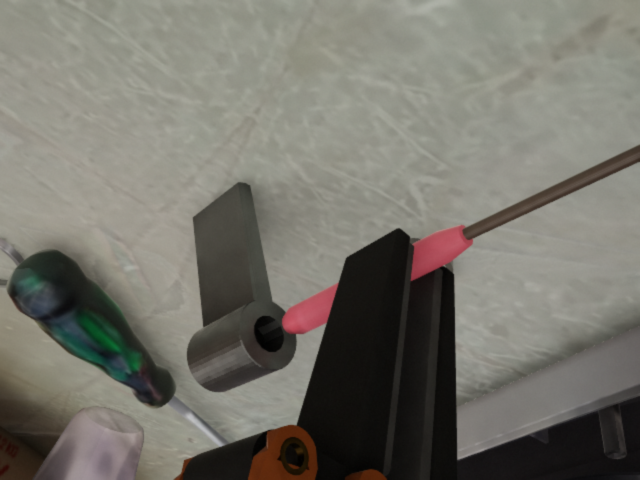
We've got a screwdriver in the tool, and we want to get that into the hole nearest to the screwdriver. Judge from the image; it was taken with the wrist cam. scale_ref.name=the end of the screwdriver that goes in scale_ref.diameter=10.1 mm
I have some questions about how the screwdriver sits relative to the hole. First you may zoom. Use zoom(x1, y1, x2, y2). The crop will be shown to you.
zoom(240, 280, 340, 380)
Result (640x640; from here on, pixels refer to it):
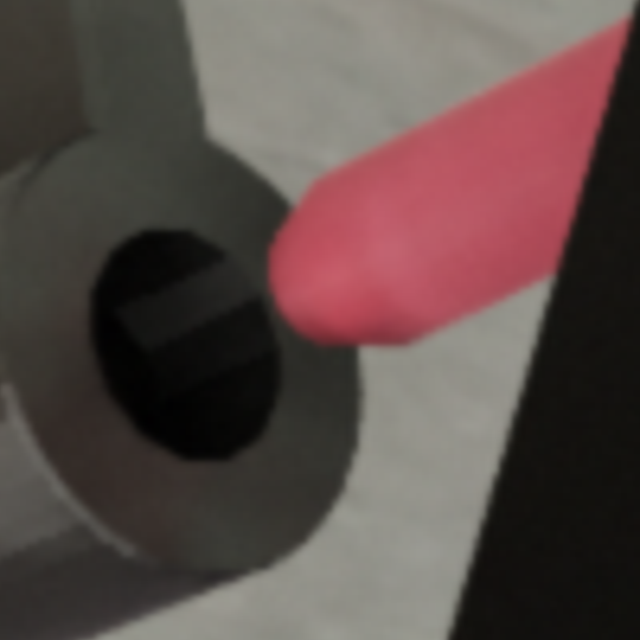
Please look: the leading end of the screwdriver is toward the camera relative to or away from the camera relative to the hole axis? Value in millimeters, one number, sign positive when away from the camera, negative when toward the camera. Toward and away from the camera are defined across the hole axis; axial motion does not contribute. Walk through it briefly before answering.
Leading end at (318, 282), hole at (186, 343)
Gap along the axis ≈ 5.9 mm
Pushed straight in, it lands at (246, 316)
Its miss has a component of 65.9 px away from the camera
Scale that way ≈ 13.88 px/mm
Offset = 65.9 / 13.88 = 4.7 mm
So: 4.7
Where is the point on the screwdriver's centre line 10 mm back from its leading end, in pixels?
(445, 221)
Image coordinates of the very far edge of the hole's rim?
(266, 305)
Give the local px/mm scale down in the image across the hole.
19.2
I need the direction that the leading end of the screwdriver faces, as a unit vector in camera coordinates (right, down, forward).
[-0.68, 0.40, 0.62]
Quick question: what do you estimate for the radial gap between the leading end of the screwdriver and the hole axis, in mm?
4.7
